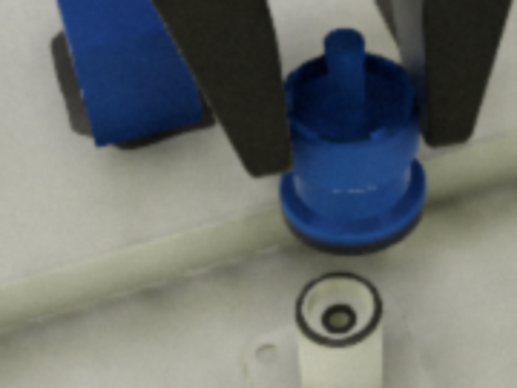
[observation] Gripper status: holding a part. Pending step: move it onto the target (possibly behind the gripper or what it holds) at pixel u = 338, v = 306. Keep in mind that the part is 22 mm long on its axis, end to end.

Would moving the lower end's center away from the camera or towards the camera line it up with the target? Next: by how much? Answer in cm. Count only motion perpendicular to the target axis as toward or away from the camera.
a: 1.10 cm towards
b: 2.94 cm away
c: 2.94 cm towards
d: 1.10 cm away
a
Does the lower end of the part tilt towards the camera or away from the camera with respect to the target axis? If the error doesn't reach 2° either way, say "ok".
Towards
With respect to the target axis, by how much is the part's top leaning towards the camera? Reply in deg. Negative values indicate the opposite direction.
-6
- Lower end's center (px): [354, 203]
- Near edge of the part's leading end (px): [356, 259]
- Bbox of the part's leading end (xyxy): [280, 151, 426, 259]
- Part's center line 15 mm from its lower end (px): [347, 95]
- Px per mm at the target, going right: 10.4
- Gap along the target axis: 0.16 cm
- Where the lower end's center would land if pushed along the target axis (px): [354, 212]
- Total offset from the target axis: 1.12 cm
